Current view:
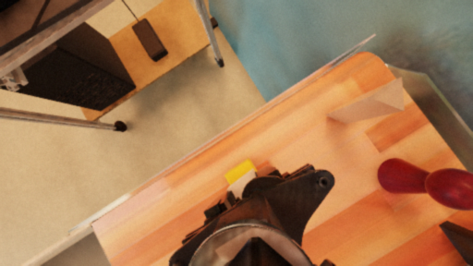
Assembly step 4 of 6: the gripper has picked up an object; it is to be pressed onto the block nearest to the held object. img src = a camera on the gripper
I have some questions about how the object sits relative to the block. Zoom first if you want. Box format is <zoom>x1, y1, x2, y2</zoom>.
<zoom>200, 150, 300, 250</zoom>
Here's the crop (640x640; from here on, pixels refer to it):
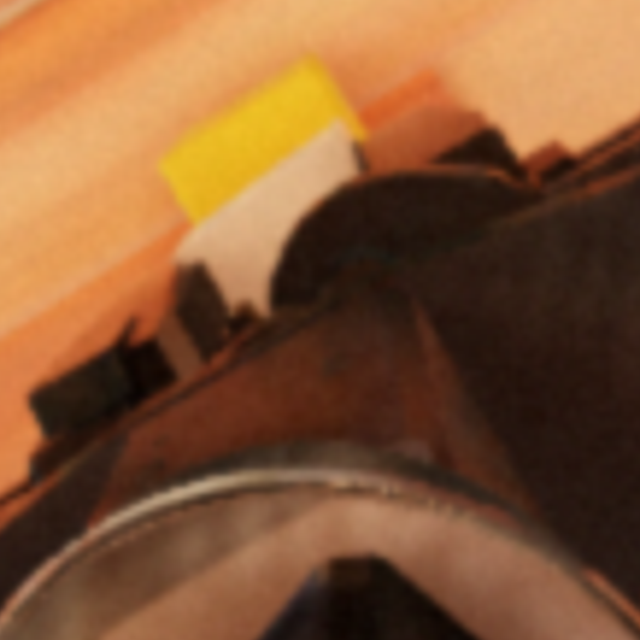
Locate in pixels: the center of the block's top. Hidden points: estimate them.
(284, 194)
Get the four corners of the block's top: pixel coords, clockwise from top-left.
(153, 162), (312, 61), (417, 225), (254, 328)
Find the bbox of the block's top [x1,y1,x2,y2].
[153, 61, 417, 328]
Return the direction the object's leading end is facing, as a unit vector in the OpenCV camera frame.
[0.10, 0.08, 0.99]
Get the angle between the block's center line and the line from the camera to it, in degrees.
12°
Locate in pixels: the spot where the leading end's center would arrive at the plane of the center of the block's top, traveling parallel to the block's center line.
(322, 240)
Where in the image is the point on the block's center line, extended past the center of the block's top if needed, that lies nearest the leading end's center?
(282, 207)
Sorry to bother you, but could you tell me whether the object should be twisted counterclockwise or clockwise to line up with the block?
Clockwise
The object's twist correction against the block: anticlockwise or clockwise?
The twist correction is clockwise.
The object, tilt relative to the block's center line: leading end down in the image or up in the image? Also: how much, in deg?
Hard to tell from this view: probably between 10° up and 27° down. I'd look again from closer, or from another side.
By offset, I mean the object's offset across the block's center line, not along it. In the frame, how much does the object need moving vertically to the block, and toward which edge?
6.9 mm, toward the top edge
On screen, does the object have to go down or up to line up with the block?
Up
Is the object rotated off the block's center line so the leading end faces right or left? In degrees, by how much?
Can't tell exactly from this view: probably between 27° left and 9° right. I'd look again from closer, or from another side.
